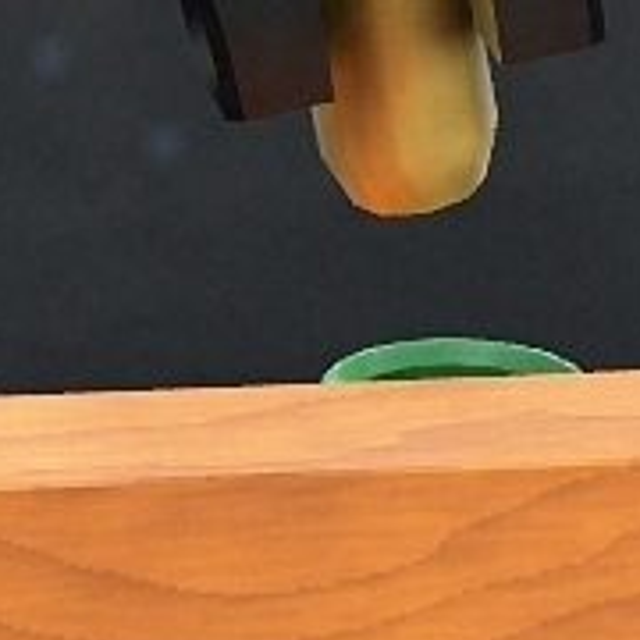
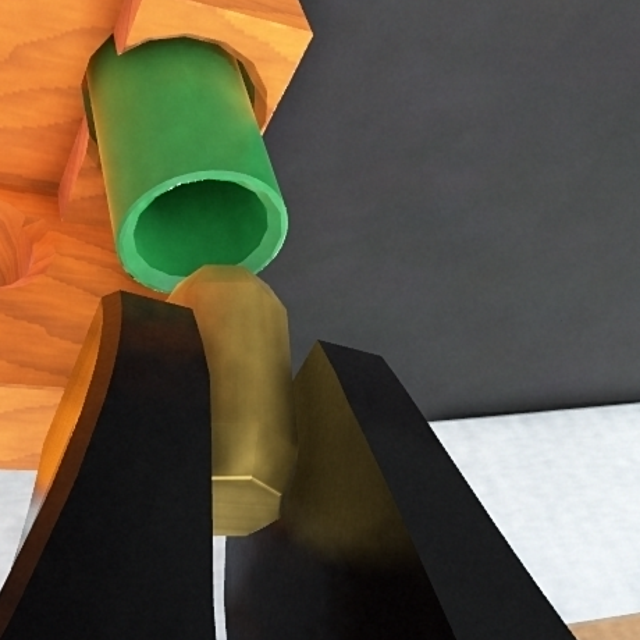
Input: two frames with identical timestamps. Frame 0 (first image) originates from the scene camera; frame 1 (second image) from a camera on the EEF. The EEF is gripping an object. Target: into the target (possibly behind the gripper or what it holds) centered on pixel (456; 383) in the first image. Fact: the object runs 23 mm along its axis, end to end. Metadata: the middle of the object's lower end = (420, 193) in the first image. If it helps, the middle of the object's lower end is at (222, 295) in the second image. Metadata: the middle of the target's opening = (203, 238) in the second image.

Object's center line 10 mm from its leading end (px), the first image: (393, 51)
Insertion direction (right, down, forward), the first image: [-0.01, 0.92, 0.39]
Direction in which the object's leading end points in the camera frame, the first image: [0.18, 0.90, 0.40]
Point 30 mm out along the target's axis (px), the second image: (266, 491)
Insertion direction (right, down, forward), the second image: [-0.22, -0.75, 0.62]
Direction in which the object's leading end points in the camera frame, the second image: [-0.05, -0.71, 0.70]
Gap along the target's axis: 12 mm
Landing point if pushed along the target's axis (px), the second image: (199, 206)
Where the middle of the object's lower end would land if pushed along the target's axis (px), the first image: (417, 363)
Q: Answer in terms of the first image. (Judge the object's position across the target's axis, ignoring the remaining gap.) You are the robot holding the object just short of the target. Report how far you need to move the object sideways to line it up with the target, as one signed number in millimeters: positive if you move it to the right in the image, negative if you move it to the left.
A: +3 mm
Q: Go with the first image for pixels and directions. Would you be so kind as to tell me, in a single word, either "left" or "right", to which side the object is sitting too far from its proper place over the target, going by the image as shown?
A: left
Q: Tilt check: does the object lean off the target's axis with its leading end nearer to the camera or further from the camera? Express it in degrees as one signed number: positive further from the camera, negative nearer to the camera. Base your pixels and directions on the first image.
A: 1
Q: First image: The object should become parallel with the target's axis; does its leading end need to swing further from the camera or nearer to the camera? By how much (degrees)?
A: Nearer, 1°
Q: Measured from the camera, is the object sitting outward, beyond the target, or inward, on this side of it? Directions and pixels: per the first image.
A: Outward
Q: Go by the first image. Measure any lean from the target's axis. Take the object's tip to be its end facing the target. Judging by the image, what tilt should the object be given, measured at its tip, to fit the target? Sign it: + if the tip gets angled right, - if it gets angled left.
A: -11°
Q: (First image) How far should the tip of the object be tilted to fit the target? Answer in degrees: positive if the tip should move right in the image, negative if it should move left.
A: -11°
